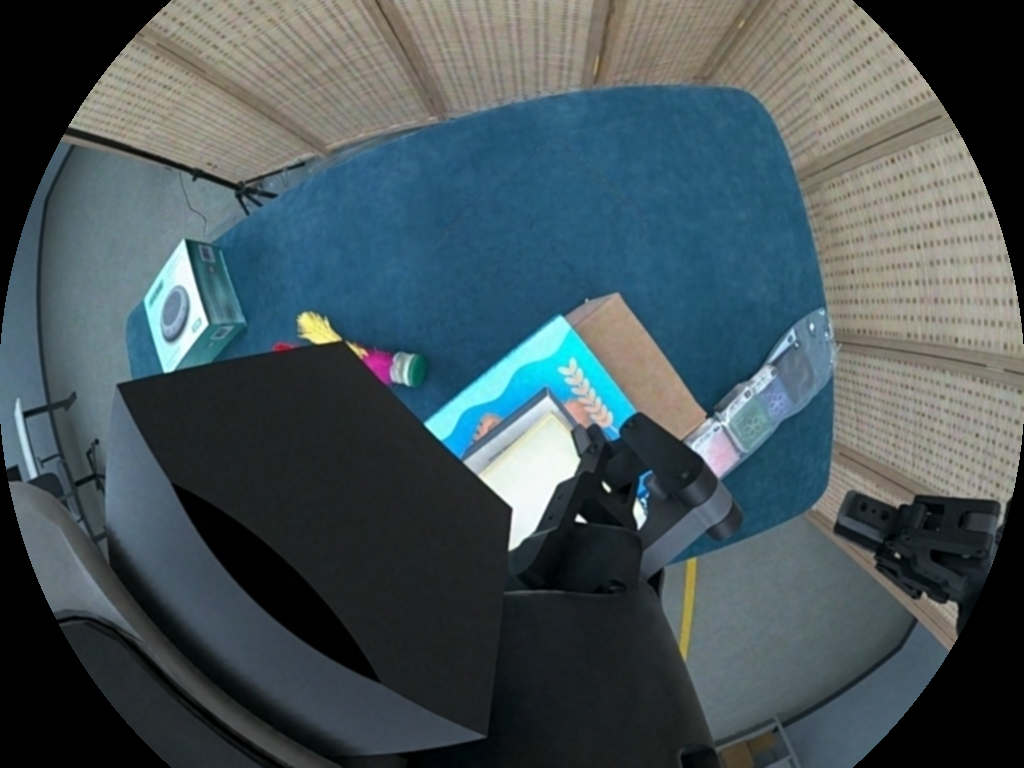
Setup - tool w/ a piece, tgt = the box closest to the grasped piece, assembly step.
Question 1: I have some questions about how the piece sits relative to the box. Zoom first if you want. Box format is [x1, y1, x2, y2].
[330, 270, 680, 620]
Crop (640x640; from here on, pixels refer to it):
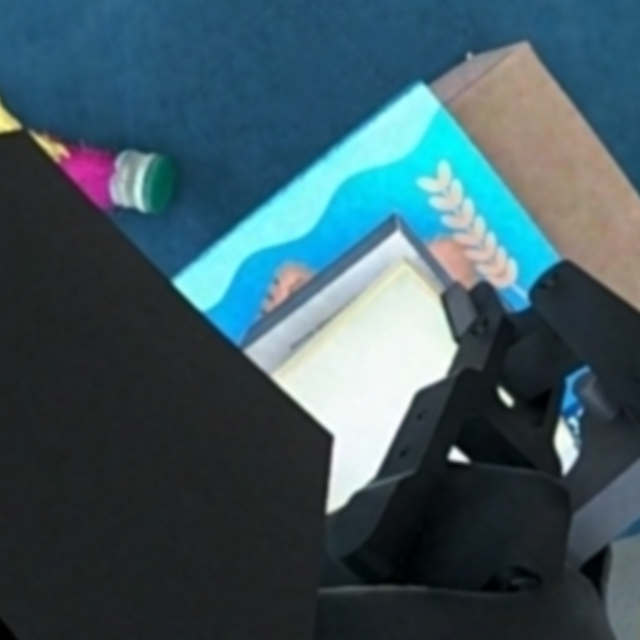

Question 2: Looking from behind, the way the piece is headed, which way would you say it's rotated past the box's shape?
Counterclockwise.

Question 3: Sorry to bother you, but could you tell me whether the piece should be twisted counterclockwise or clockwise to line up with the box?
Clockwise

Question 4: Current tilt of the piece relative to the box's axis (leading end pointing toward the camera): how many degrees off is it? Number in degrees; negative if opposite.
0

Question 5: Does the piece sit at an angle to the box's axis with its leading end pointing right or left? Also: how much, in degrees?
left, 1°

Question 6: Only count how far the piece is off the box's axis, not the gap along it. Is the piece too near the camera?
Yes

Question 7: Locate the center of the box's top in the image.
[422, 424]

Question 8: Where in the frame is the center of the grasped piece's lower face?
[402, 412]

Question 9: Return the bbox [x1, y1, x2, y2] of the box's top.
[228, 226, 596, 573]

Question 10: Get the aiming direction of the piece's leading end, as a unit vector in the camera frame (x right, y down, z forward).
[0.05, -0.18, 0.98]

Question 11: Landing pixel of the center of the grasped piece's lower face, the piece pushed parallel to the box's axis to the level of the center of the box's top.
[402, 409]
